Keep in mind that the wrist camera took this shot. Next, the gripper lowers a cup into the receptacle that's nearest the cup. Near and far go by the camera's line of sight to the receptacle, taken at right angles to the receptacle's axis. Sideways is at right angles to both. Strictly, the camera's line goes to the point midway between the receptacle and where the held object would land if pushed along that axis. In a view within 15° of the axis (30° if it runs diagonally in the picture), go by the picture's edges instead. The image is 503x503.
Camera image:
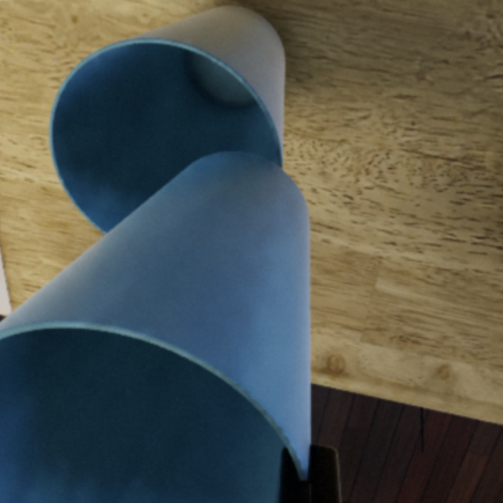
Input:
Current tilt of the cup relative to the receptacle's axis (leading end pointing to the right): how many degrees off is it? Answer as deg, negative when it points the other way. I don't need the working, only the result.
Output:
+1
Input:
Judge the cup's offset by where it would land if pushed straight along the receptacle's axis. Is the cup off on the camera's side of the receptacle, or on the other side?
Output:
the other side
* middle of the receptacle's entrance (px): (163, 159)
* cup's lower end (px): (240, 214)
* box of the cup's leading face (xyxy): [172, 150, 309, 273]
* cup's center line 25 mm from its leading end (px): (224, 249)
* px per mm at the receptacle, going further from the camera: 2.4
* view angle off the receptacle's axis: 30 deg
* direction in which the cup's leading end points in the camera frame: [0.18, -0.50, 0.84]
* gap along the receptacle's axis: 1.4 mm
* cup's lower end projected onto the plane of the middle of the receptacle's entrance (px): (240, 213)
